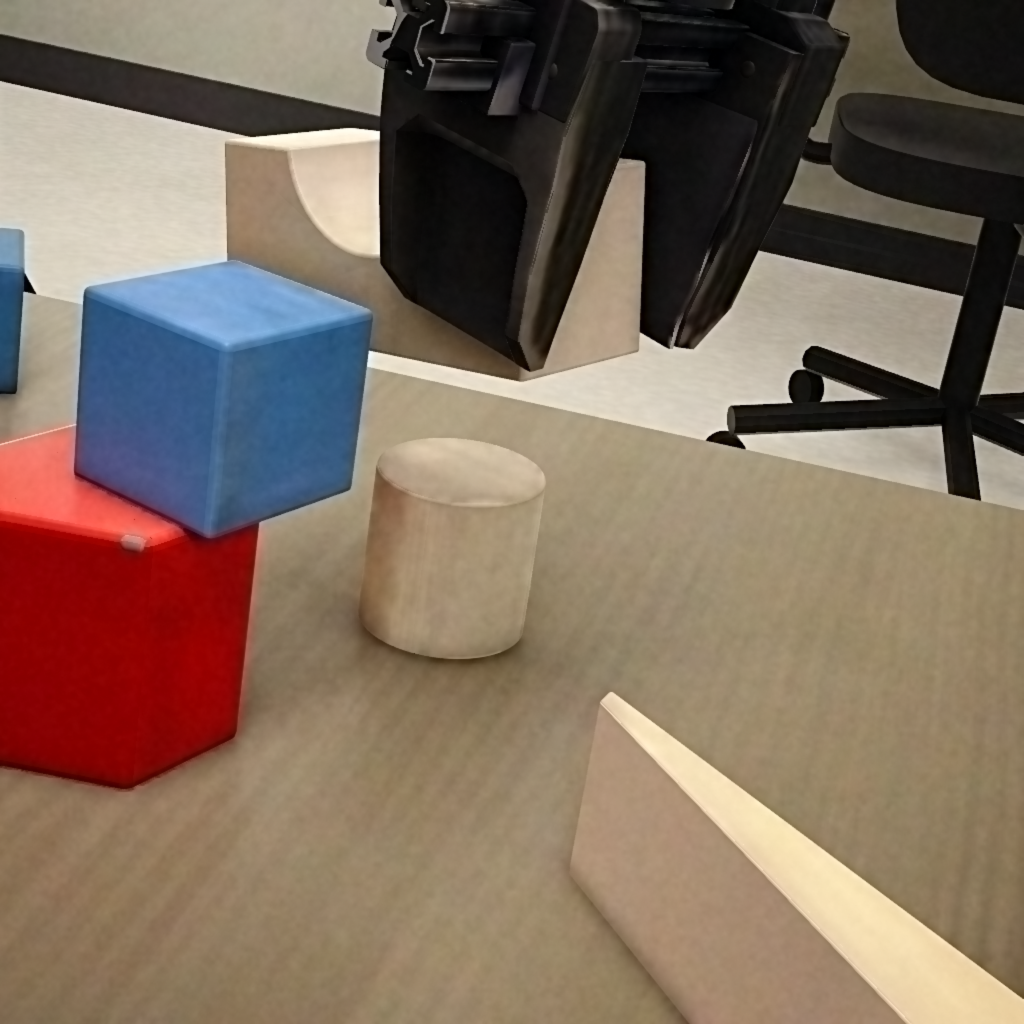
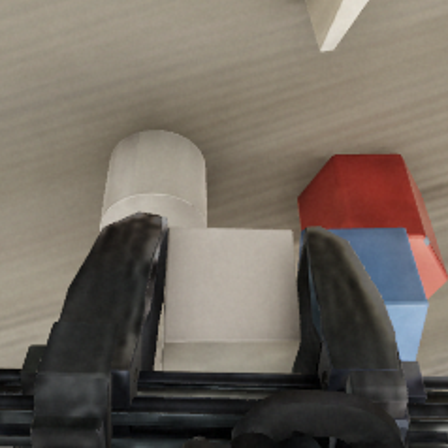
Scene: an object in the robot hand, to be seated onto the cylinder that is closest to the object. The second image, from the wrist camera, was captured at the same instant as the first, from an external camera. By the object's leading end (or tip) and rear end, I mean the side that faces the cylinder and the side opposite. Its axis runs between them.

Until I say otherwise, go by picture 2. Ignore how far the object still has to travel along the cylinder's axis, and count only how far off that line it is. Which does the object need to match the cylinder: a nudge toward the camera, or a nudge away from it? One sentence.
It needs a nudge away from the camera.
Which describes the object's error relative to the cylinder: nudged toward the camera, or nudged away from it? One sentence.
It's nudged toward the camera.
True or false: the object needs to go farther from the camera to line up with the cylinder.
True
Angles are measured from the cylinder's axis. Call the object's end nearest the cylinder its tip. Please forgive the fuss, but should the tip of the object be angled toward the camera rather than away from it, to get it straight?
No
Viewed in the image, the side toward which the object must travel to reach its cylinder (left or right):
Left
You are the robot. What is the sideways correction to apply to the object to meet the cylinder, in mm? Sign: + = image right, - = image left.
-18 mm
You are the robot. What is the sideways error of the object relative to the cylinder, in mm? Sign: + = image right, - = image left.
+18 mm
